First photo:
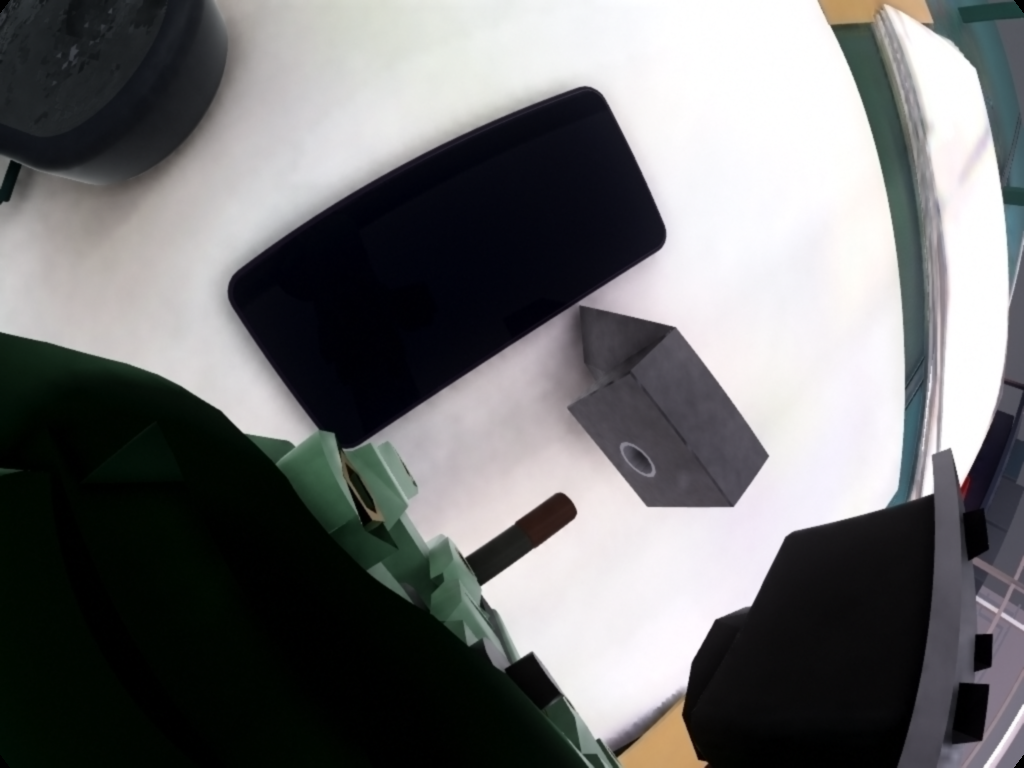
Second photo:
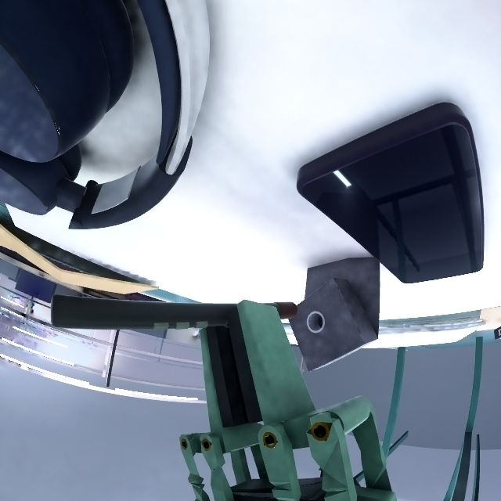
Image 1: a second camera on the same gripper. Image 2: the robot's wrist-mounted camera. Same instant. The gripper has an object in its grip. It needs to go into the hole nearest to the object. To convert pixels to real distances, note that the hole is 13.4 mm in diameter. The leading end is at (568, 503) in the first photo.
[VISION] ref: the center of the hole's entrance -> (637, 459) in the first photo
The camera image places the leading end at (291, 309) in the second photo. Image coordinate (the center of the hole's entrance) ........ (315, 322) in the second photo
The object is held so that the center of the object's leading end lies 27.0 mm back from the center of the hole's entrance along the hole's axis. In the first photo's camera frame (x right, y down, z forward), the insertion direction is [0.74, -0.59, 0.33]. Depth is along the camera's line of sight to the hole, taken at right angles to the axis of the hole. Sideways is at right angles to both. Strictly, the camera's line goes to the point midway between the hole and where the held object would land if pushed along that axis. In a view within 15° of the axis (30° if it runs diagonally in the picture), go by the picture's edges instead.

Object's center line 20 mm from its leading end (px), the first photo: (523, 536)
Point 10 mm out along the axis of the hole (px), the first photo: (618, 479)
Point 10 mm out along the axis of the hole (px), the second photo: (307, 322)
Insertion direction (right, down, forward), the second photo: [0.77, 0.16, 0.62]
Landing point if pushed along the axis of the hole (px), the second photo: (314, 309)
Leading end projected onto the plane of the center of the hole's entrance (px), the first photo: (619, 453)
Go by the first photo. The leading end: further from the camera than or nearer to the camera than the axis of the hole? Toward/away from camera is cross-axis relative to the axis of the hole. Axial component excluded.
Further
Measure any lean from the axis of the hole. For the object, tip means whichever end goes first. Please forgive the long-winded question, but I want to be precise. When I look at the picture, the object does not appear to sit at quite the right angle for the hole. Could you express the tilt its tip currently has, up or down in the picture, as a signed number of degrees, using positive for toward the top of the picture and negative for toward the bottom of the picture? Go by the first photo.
-6°
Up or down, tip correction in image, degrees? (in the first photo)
Up 6°
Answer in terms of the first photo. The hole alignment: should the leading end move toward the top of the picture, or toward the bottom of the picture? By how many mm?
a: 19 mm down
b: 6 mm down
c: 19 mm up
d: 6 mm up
b
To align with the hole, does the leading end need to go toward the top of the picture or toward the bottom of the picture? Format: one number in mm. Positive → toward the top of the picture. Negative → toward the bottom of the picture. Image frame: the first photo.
-6
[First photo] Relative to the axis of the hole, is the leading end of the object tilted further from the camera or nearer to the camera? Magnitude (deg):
Further, 8°
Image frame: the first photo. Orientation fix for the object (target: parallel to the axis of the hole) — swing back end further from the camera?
Yes
